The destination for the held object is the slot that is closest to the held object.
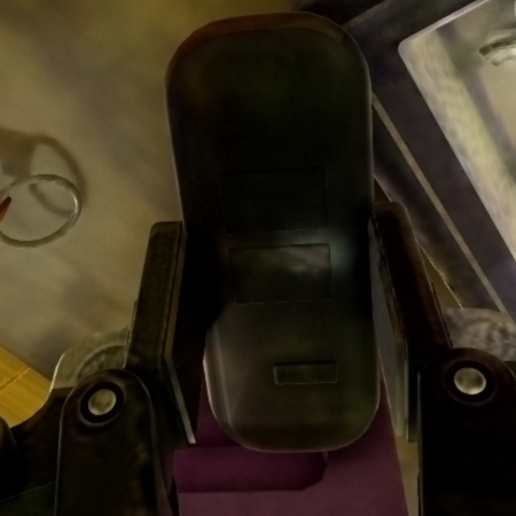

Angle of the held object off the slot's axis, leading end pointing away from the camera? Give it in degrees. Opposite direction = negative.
-13
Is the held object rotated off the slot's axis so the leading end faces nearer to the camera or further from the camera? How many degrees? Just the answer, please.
13° nearer
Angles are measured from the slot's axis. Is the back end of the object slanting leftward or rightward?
It slants rightward.
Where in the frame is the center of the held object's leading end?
[297, 439]
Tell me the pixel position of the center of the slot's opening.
[233, 450]
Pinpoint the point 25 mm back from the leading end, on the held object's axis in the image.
[289, 347]
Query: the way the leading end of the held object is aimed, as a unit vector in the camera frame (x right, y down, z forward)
[0.11, 0.93, 0.36]
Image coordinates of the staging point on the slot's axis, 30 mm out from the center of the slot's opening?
[215, 366]
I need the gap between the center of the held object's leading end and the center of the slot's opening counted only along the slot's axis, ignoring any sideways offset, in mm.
2.4
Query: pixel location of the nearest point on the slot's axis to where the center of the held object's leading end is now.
[232, 444]
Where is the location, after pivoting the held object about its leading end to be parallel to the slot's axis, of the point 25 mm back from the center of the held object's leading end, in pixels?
[289, 368]
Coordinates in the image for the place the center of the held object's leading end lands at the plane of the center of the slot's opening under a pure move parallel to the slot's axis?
[298, 445]
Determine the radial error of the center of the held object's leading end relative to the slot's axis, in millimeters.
14.5
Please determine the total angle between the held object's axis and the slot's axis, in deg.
13
